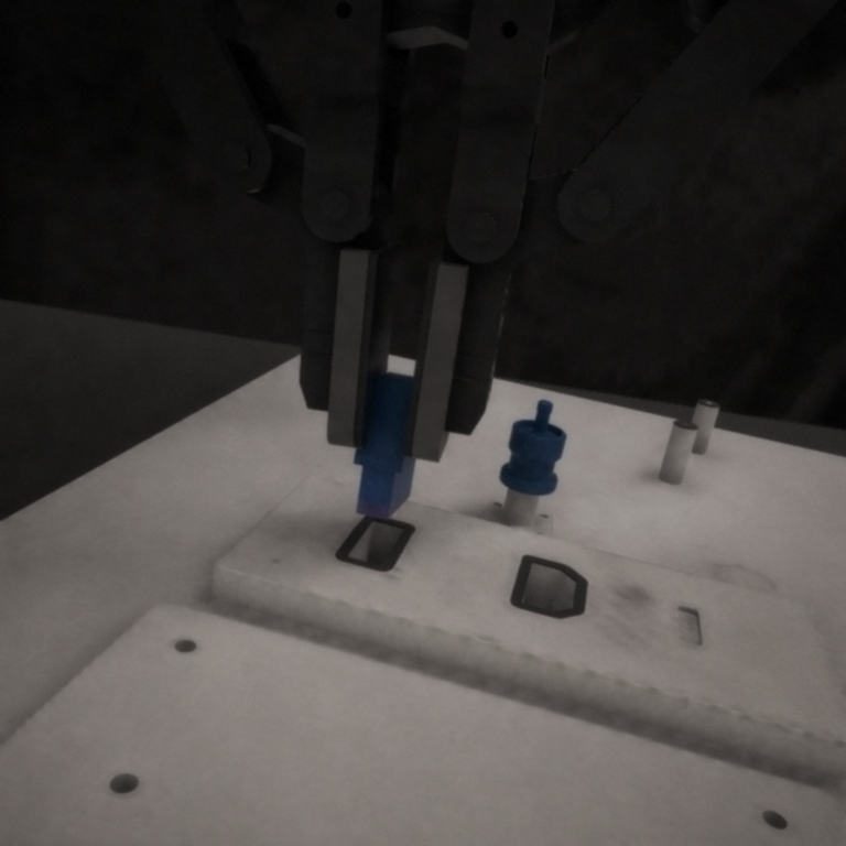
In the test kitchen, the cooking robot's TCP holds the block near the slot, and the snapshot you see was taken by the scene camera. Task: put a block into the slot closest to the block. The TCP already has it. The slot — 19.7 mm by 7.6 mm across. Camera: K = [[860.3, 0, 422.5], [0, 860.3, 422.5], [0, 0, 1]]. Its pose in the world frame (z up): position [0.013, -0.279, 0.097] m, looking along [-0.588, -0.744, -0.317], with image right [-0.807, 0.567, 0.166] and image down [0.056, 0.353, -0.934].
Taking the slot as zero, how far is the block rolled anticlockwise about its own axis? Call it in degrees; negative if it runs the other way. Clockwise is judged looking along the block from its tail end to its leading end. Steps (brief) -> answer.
Across its leading end, its midline runs from [369, 501] to [399, 508]
Matched to the slot, that would run from [368, 501] to [399, 508]
So it's rolled about 1° clockwise
So: -1
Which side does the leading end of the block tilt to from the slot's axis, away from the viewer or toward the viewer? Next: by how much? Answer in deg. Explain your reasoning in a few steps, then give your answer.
If it were straight, the block would be seen about 66° from end-on
It's seen about 72° from end-on
Its tail end leans 72 - 66 = 6° away from the viewer, so its leading end points toward the viewer
So: 6° toward
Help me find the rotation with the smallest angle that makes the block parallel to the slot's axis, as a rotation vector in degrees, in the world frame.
[-5, 3, 0]
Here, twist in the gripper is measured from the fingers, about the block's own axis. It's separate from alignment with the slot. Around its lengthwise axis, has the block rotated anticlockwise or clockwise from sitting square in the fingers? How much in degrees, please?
6° clockwise
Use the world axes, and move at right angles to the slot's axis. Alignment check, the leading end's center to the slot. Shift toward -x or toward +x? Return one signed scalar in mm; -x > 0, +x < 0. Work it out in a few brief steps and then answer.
Move to the right ≈ -0.1 mm, along [-0.80, 0.60, 0.00]
Move away from the viewer ≈ 0.0 mm, along [-0.60, -0.80, 0.00]
x: -0.1 × -0.8 + 0.0 × -0.6 = 0.1 mm
So: -0.1
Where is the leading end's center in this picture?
[384, 504]
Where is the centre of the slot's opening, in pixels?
[377, 541]
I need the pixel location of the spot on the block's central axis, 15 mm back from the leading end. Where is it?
[395, 435]
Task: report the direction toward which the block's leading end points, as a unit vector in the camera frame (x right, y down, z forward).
[-0.16, 0.96, 0.22]
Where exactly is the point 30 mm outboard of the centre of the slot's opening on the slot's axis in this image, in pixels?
[399, 406]
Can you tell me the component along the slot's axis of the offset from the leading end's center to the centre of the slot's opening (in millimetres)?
8.4
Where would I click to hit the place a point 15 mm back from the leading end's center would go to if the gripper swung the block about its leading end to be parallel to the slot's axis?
[395, 437]
